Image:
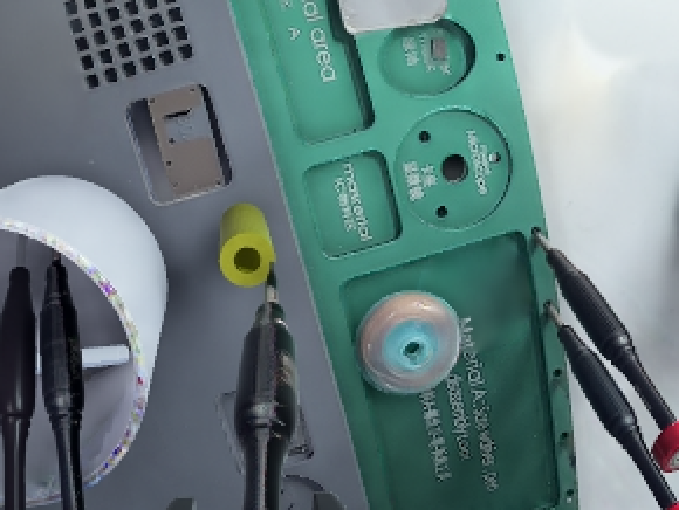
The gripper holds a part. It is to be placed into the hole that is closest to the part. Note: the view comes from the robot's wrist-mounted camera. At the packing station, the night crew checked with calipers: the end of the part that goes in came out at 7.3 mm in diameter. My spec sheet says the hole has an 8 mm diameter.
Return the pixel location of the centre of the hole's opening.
[247, 260]
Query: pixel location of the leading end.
[272, 261]
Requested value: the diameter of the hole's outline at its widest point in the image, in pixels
28 px
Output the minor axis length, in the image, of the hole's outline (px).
26 px
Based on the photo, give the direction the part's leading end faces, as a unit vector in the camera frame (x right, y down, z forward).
[0.05, -0.37, 0.93]
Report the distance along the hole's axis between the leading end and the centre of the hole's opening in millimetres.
Hard to tell when looking along the axis: probably 0 to 12 mm. A look from the side would settle it.
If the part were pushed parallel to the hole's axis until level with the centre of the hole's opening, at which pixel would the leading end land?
[272, 260]
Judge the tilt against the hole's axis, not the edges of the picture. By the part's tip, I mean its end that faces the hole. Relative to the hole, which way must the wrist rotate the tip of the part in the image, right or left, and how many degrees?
Left, 4 degrees
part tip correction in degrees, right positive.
-4
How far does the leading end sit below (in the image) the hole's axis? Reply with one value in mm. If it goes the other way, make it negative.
0.2
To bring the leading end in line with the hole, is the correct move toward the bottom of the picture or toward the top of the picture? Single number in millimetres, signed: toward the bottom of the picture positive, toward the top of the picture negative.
-0.2
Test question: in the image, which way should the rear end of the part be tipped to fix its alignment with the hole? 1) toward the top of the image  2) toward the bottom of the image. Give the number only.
1
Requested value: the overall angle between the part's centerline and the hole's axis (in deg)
9 degrees
